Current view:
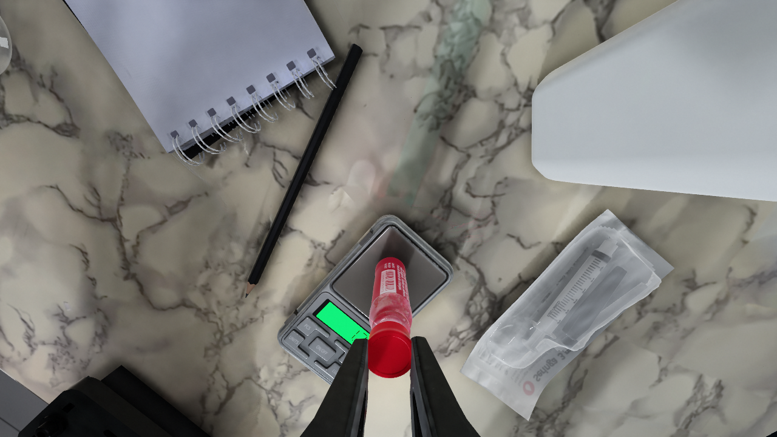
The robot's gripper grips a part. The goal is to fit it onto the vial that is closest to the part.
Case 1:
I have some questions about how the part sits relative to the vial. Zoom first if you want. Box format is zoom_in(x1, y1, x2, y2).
zoom_in(330, 300, 430, 400)
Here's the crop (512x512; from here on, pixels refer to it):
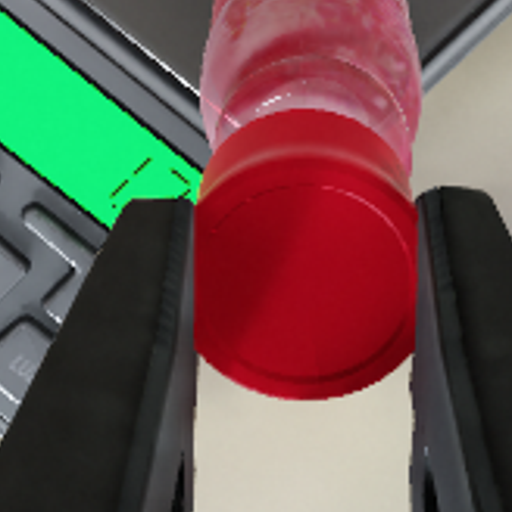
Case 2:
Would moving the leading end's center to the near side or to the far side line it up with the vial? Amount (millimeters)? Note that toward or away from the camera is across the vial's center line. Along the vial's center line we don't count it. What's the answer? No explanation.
0.3 mm to the near side
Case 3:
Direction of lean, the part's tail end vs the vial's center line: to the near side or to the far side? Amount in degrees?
4° to the near side
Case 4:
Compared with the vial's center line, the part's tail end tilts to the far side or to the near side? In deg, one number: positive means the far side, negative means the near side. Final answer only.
-4
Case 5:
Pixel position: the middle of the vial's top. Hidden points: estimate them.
(312, 168)
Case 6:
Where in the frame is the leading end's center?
(305, 205)
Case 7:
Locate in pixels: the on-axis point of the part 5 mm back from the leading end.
(305, 248)
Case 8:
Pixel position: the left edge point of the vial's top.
(210, 169)
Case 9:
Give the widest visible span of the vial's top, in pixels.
202
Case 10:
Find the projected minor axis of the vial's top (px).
177
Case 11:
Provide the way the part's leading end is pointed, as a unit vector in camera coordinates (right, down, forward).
[0.00, -0.15, 0.99]
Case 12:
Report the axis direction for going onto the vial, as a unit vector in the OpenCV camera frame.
[0.00, -0.21, 0.98]
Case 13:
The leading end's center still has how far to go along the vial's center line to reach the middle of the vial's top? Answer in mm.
3.9 mm
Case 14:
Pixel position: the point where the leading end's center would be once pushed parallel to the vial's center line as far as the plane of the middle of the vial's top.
(304, 172)
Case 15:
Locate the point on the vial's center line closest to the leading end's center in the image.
(312, 202)
